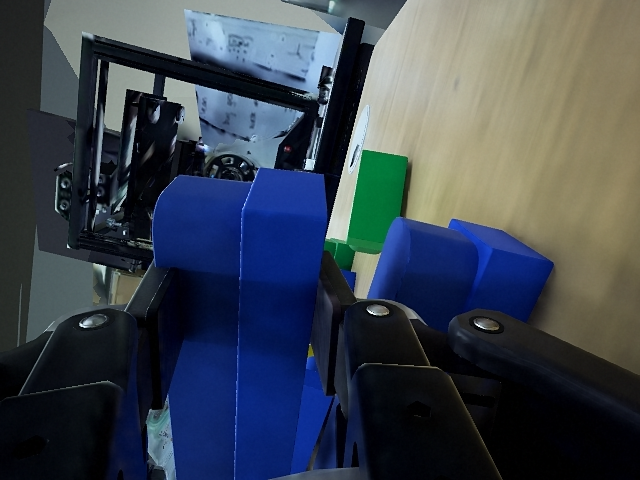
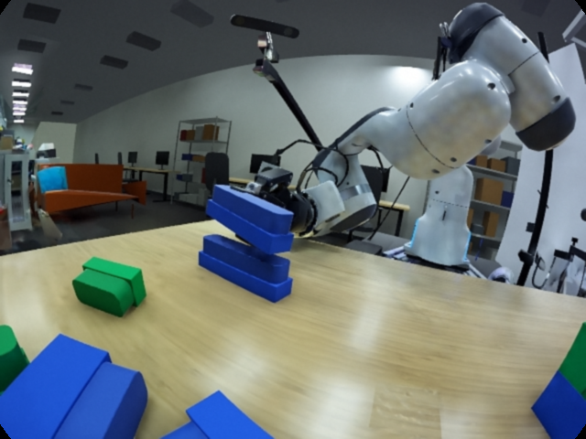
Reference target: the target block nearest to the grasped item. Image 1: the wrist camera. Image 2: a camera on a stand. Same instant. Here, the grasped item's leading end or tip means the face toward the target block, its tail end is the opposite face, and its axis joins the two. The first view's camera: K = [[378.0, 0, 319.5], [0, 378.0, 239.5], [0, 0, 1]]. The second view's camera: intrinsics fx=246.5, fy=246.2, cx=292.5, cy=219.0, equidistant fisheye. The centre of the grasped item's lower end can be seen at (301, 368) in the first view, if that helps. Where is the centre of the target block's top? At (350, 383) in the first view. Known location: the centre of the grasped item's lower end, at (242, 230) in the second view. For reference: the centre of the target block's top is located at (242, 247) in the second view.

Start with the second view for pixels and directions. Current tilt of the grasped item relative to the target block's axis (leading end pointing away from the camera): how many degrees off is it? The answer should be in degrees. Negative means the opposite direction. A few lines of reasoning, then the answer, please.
If it were straight, the grasped item would be seen about 76° from end-on
It's seen about 72° from end-on
Its tail end leans 76 - 72 = 4° nearer to the camera, so its leading end points further from the camera
Answer: 4
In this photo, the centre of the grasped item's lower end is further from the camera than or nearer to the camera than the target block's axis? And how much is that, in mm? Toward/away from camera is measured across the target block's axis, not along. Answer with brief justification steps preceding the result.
The second view: leading end at (242, 230), target block at (242, 247)
The first view: leading end at (301, 368), target block at (350, 383)
Let g be the gap along the axis, d the offset away from the second view's camera, and s the offset to the right in the second view
s ≈ -1.2 mm
In the second view it looks 20.3 mm out along the axis: 0.95 g + 0.31 d = 20.3
In the first view it looks 17.0 mm out along the axis: 0.97 g - 0.25 d - 0.02 s = 17.0
Solving: g = 19.2 mm, d = 6.6 mm
Answer: Further, 6.6 mm
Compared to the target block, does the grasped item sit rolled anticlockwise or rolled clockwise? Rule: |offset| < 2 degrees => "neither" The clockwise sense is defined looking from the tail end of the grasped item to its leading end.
Clockwise
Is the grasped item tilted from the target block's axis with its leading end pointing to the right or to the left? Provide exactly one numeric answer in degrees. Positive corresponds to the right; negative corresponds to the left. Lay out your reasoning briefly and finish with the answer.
Leading end at (242, 230)
30 mm back along its center line: (247, 205)
If it were straight, that would be at (244, 204)
The difference has a component of 2.6 px to the right
At about 0.88 px/mm, that's 2.6 / 0.88 = 3.0 mm
Its tail end leans asin(3.0 / 30) = 6° that way, so its leading end points to the left
Answer: -6
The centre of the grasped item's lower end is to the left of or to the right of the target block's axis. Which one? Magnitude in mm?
Left, 1.2 mm
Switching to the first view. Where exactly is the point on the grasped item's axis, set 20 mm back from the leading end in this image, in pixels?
(241, 364)
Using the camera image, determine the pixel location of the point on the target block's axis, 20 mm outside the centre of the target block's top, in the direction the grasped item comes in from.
(295, 373)
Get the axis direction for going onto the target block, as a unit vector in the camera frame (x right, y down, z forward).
[0.97, 0.22, 0.10]
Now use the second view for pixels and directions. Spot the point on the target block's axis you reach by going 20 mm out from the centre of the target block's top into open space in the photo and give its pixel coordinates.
(243, 230)
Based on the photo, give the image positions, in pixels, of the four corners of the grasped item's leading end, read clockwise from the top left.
(205, 213), (225, 213), (290, 251), (268, 254)
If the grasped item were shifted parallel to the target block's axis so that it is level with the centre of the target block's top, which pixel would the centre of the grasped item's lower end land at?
(241, 245)
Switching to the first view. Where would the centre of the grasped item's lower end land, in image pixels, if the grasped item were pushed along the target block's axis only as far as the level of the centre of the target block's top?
(355, 379)
